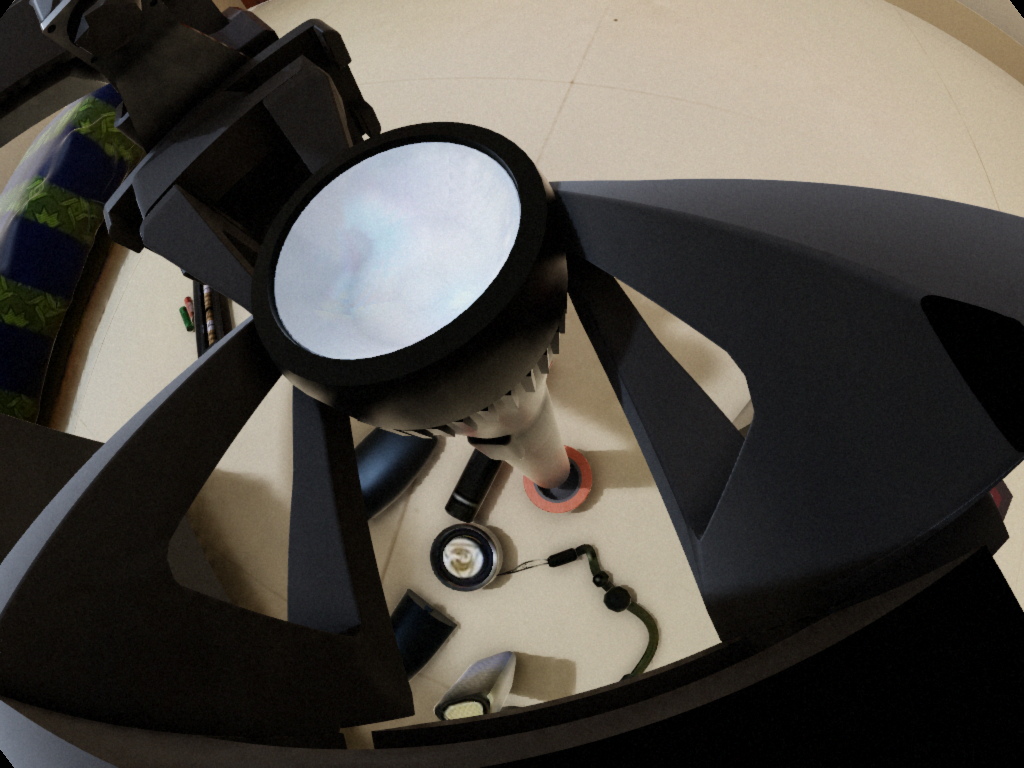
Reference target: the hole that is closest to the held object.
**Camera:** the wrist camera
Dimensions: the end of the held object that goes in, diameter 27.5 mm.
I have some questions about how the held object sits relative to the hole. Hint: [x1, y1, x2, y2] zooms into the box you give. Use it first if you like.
[500, 410, 600, 510]
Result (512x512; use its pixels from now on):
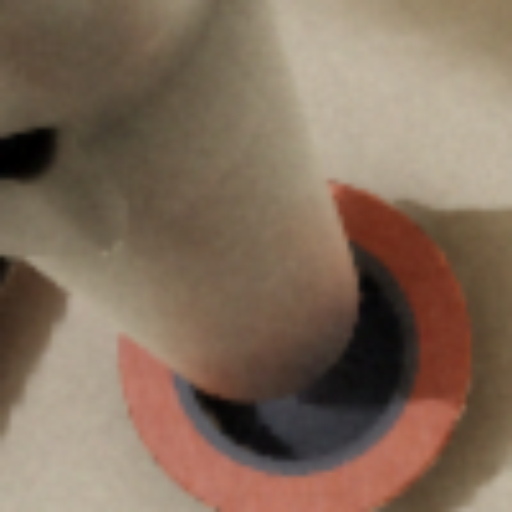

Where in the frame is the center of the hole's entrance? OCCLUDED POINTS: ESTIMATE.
(293, 351)

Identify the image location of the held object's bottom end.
(253, 297)

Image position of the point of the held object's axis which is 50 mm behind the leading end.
(213, 241)

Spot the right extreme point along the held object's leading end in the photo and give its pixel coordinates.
(359, 294)

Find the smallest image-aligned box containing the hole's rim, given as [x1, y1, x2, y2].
[185, 244, 402, 459]

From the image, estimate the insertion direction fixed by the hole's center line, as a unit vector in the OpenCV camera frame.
[0.18, 0.28, 0.94]

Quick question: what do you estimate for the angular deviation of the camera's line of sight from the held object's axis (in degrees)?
9 deg

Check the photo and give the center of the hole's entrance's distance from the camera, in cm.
29.5 cm

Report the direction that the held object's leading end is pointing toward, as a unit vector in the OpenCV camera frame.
[0.17, 0.31, 0.94]

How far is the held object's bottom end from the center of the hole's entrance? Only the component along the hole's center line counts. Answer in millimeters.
Unclear from nearly end-on: probably 0 to 24 mm. A side view would help.

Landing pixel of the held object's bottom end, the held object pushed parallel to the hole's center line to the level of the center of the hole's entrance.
(256, 300)

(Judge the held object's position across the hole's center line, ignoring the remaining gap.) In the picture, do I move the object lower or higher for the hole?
Move it lower in the picture.

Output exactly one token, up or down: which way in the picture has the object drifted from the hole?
up

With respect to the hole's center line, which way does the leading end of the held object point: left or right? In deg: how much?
0 deg

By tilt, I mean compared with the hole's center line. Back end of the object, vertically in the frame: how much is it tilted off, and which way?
2°, up

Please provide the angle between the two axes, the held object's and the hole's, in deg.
2 deg
